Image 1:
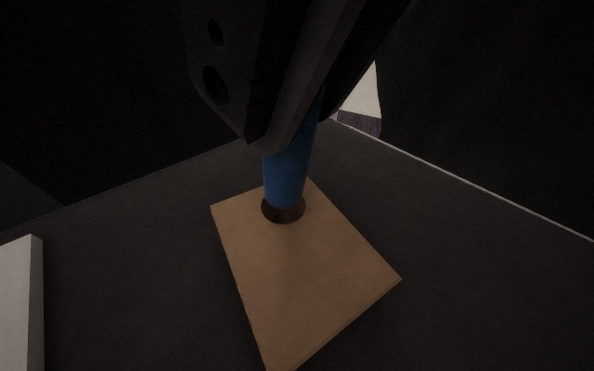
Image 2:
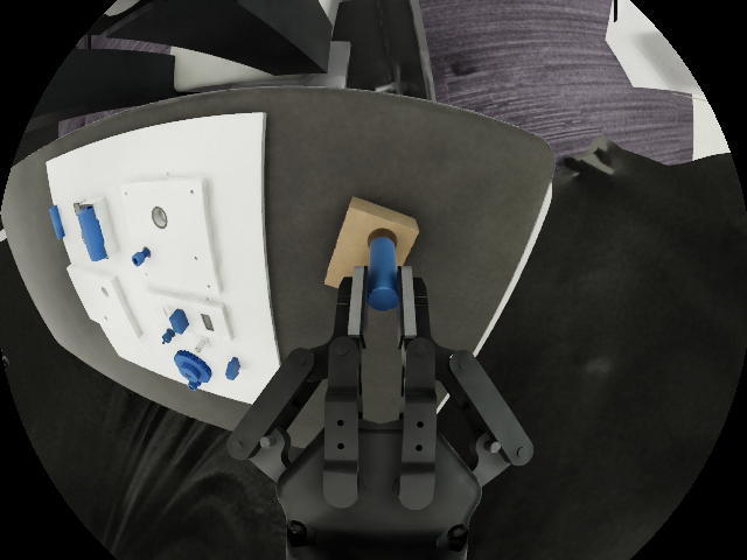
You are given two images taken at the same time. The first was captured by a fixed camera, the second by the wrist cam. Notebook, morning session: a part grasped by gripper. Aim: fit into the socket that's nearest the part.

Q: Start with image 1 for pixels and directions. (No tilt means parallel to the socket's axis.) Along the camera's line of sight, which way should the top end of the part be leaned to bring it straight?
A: Away from the camera
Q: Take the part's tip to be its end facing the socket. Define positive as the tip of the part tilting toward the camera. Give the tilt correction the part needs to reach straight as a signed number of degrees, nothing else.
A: 3
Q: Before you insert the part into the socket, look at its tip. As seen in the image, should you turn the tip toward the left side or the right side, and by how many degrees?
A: The right side, 4 degrees
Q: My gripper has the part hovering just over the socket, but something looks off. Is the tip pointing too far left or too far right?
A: Too far left.
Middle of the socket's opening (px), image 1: (283, 204)
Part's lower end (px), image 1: (283, 193)
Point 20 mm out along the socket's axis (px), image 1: (282, 171)
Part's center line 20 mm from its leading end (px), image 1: (286, 156)
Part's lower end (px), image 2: (382, 247)
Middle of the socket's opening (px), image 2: (382, 242)
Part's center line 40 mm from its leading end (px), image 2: (383, 287)
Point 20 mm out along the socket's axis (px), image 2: (382, 256)
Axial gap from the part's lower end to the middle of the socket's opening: 7.6 mm
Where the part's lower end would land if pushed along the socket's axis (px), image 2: (382, 242)
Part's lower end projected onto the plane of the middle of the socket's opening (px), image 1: (283, 205)
